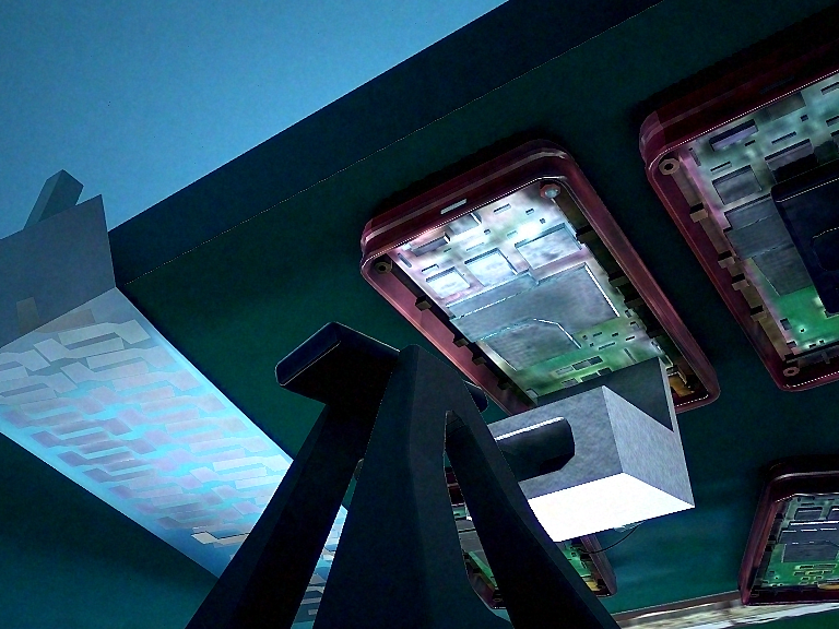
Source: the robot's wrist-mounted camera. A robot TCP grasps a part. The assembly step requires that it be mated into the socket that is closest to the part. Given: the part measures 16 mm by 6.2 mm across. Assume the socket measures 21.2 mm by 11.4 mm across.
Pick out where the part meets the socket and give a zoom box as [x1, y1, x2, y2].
[250, 179, 700, 629]
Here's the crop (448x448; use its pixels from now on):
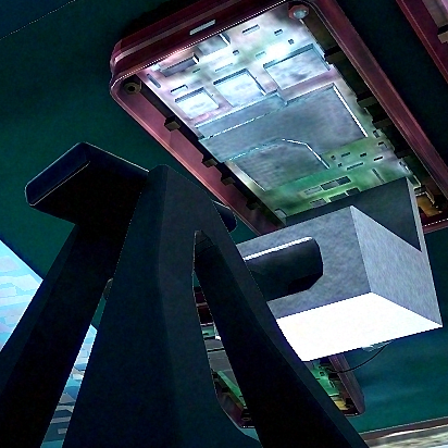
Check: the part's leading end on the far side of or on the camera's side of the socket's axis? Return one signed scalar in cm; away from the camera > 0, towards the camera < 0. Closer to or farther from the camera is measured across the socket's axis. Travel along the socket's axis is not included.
+0.90
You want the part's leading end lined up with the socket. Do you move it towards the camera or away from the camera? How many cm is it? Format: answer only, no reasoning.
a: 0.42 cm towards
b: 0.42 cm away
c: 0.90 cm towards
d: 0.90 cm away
c
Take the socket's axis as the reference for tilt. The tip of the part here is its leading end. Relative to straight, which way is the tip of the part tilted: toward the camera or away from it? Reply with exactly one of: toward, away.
toward
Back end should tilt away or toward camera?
toward
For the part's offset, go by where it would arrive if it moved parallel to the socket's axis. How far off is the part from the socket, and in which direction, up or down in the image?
1.1 mm up
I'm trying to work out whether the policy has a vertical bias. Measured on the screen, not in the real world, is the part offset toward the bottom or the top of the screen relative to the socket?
Top
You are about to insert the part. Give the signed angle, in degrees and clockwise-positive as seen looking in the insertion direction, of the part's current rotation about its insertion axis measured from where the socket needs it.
-12°
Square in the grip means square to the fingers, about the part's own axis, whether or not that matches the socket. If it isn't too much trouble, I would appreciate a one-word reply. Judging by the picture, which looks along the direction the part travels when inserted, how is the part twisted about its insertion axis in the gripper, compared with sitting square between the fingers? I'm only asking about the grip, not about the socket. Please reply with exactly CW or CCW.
CCW
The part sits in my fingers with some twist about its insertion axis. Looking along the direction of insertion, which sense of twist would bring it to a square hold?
Clockwise
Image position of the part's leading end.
(209,236)
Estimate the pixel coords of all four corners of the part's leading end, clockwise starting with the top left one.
(178,244), (234,206), (242,228), (185,266)
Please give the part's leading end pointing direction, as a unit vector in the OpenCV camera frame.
[0.63, 0.33, 0.70]
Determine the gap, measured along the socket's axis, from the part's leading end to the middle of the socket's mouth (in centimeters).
1.74 cm
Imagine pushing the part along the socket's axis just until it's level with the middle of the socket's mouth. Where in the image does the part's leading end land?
(248,253)
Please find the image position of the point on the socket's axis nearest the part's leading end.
(241,256)
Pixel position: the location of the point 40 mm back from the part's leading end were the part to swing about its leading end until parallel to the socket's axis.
(93,185)
